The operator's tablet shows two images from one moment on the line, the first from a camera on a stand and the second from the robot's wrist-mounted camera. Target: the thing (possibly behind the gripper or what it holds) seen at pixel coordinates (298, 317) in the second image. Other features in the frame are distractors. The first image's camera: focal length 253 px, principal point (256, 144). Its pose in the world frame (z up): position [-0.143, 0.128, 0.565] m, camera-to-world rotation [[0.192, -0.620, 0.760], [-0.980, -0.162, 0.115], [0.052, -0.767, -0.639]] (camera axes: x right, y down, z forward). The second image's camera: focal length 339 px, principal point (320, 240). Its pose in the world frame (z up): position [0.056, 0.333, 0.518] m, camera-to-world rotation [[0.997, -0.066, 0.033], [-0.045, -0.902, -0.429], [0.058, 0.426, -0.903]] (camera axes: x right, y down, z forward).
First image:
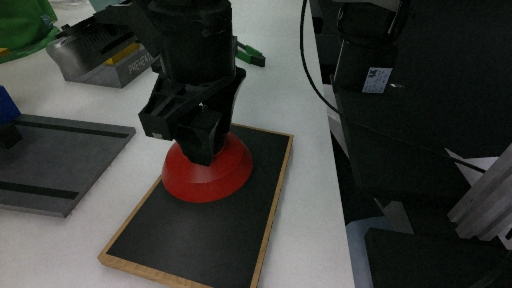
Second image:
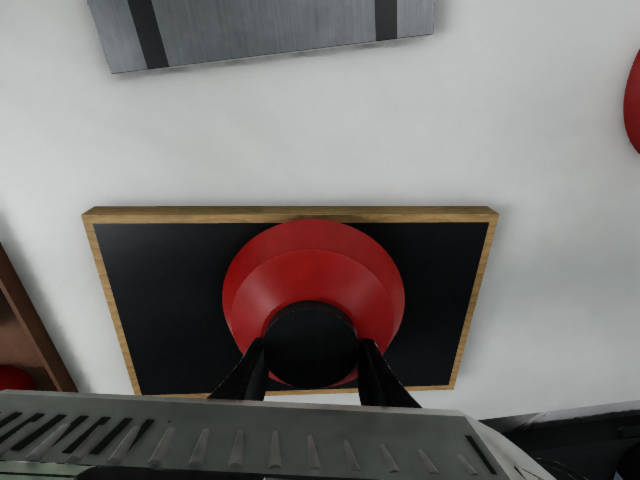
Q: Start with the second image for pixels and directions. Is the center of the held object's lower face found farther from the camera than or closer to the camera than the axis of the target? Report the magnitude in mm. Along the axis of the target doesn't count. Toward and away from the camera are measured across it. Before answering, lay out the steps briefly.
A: The second image: leading end at (313, 305), target at (298, 317)
The first image: leading end at (207, 164), target at (220, 180)
Let g be the gap along the axis, d the offset away from the second image's camera, and s the offset to the right in the second image
s ≈ 9.0 mm
In the second image it looks -6.3 mm out along the axis: 0.62 g + 0.79 d - 0.03 s = -6.3
In the first image it looks 19.9 mm out along the axis: 0.67 g - 0.28 d + 0.69 s = 19.9
Solving: g = 13.0 mm, d = -17.8 mm
So: closer, 17.8 mm

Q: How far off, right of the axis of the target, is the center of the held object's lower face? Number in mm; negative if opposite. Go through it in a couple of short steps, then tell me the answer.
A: Leading end at (313, 305), target at (298, 317)
Gap along the axis ≈ 13.1 mm
Pushed straight on, it lands at (312, 293)
Its miss has a component of 14.4 px right
Scale that way ≈ 1.6 px/mm
Offset = 14.4 / 1.6 = 9.0 mm
So: 9.0

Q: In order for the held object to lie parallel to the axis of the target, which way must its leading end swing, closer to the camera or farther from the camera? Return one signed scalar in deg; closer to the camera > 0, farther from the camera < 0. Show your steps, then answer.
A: If it were straight, the held object would be seen about 36° from end-on
It's seen about 32° from end-on
Its back end leans 36 - 32 = 4° closer to the camera, so its leading end points farther from the camera
So: 4

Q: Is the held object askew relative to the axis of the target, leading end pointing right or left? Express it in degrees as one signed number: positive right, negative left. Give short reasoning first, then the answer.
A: Leading end at (313, 305)
30 mm back along its center line: (311, 338)
If it were straight, that would be at (315, 341)
The difference has a component of 4.2 px left
At about 2.0 px/mm, that's 4.2 / 2.0 = 2.1 mm
Its back end leans asin(2.1 / 30) = 4° that way, so its leading end points right
So: 4
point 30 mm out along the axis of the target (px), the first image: (219, 162)
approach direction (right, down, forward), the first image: [-0.05, 0.77, 0.64]
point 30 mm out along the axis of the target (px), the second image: (298, 351)
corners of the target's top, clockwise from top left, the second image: (79, 214), (500, 213), (454, 390), (135, 401)
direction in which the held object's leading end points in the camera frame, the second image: [0.01, -0.35, 0.94]
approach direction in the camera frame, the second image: [-0.06, -0.43, 0.90]
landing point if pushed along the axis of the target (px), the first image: (208, 172)
